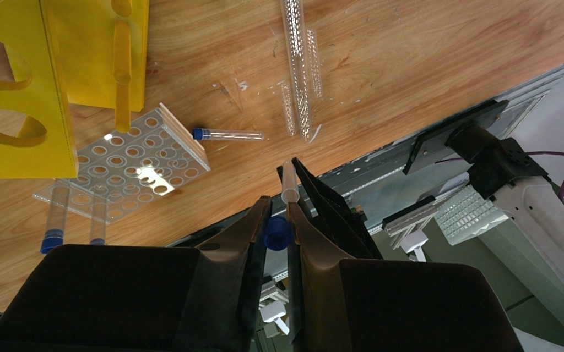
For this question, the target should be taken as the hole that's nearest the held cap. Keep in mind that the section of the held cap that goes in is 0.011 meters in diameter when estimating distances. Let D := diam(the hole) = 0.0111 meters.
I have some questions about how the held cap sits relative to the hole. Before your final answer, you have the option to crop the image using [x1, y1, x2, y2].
[230, 170, 330, 270]
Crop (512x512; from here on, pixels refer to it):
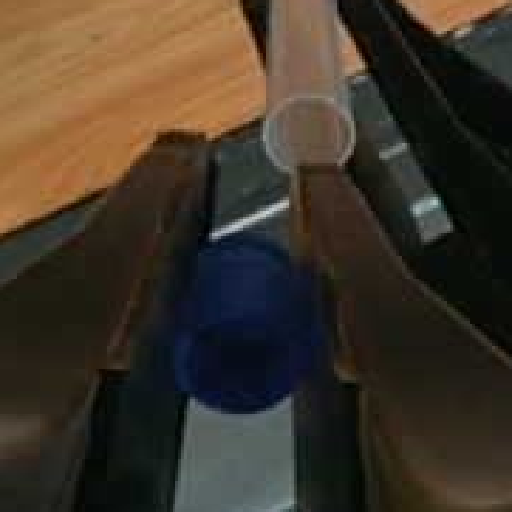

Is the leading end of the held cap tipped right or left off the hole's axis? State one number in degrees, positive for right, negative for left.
0.7

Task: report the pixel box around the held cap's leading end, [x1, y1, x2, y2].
[195, 224, 294, 307]

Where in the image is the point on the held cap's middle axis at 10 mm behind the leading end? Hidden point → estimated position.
[240, 321]

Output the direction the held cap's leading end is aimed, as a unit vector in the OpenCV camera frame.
[0.02, -0.39, 0.92]

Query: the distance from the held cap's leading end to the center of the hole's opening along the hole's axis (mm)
30.3 mm

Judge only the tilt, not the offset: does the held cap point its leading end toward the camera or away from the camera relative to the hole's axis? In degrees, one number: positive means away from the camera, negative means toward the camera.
-2.3

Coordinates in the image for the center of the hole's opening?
[308, 136]

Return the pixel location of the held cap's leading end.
[244, 266]

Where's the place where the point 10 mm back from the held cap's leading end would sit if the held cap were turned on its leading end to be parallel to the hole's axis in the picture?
[242, 318]

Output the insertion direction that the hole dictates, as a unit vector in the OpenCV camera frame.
[0.01, -0.35, 0.94]

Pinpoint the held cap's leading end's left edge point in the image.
[195, 265]

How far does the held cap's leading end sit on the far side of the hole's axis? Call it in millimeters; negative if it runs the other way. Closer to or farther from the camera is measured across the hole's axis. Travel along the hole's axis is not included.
1.4

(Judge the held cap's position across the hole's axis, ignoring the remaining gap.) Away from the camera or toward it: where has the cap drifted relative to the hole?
Away from it

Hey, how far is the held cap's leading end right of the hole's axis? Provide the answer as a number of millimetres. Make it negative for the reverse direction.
-7.7

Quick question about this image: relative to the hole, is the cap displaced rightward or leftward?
It's displaced leftward.

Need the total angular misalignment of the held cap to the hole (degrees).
2.4 deg
